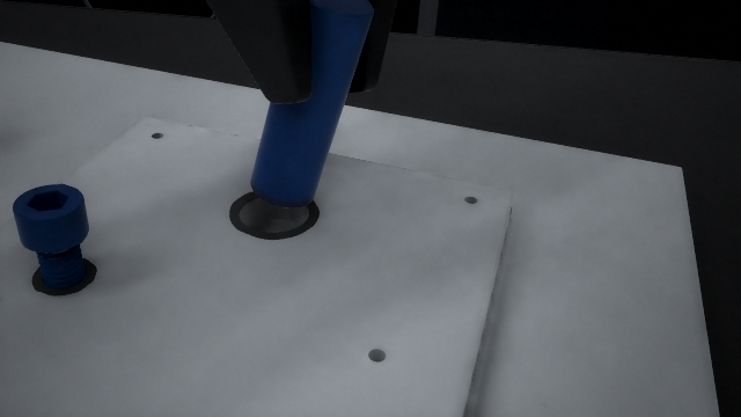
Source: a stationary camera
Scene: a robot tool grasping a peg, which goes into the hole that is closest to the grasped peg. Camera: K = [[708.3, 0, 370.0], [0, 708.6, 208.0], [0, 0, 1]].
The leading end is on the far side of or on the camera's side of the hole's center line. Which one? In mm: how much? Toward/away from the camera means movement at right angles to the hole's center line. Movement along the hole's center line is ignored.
far side, 3.7 mm
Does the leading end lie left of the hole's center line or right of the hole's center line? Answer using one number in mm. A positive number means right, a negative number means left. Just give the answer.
2.0
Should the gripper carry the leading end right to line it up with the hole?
no
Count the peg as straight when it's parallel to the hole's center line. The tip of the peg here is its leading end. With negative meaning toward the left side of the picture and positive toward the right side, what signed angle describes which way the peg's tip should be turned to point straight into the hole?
+13.8°
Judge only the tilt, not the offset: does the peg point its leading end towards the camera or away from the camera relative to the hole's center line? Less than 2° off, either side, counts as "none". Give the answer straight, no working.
away
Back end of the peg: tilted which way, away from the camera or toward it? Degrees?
Toward the camera, 3.2°
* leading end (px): (282,189)
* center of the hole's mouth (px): (274,212)
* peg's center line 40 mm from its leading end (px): (325,41)
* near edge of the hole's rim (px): (274,232)
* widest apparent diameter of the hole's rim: 71 px
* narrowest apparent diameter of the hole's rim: 40 px
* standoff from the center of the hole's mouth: 4.2 mm
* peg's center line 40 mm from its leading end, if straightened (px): (280,31)
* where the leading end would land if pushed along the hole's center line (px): (282,203)
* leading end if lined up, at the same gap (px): (274,197)
